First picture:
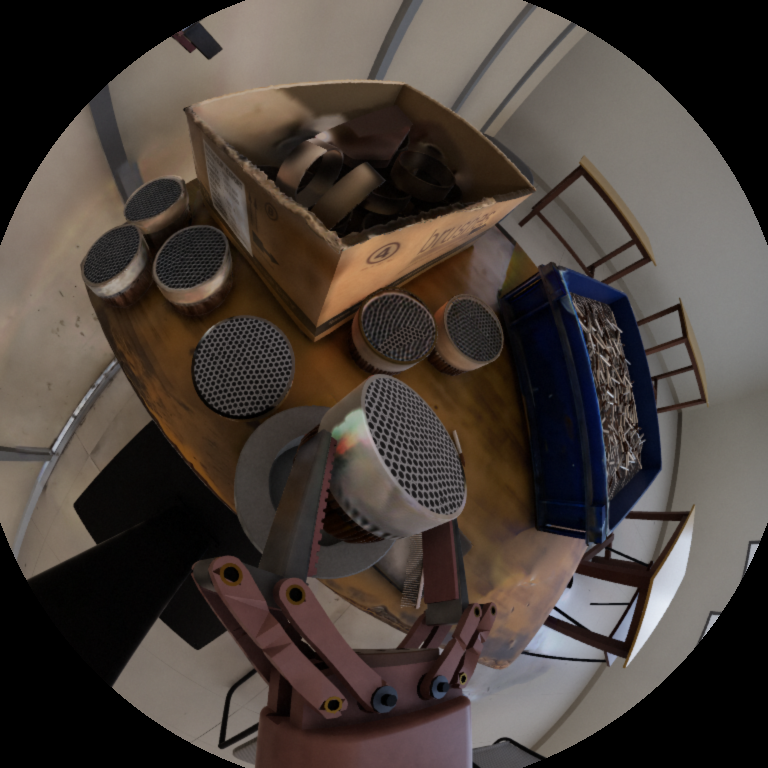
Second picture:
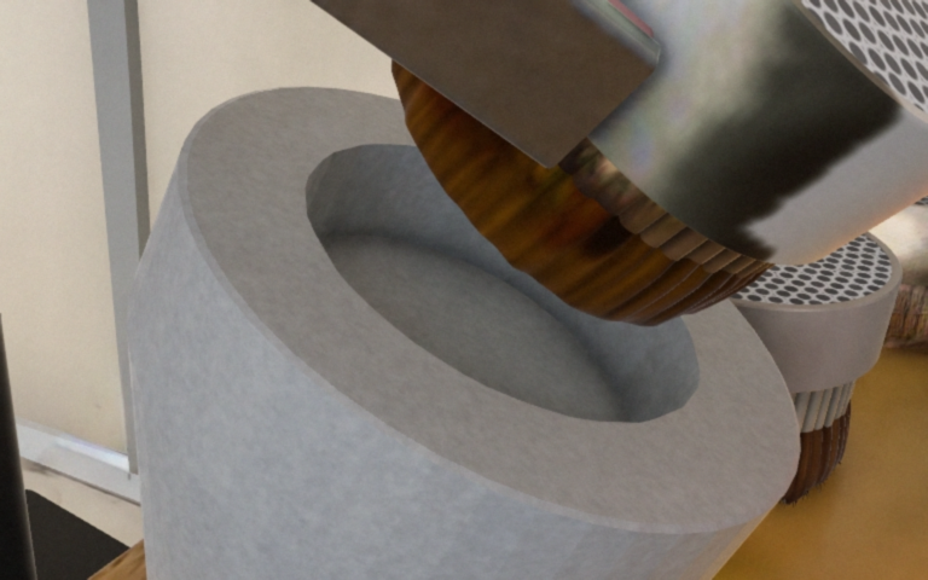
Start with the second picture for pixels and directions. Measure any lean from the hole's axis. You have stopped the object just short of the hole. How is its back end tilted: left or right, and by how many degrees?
Right, 17°

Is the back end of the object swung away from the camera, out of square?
No

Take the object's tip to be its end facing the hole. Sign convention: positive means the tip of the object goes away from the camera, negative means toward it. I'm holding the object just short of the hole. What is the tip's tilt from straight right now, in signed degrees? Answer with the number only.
13

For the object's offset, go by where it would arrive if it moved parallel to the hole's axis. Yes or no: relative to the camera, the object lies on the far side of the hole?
No

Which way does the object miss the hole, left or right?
left
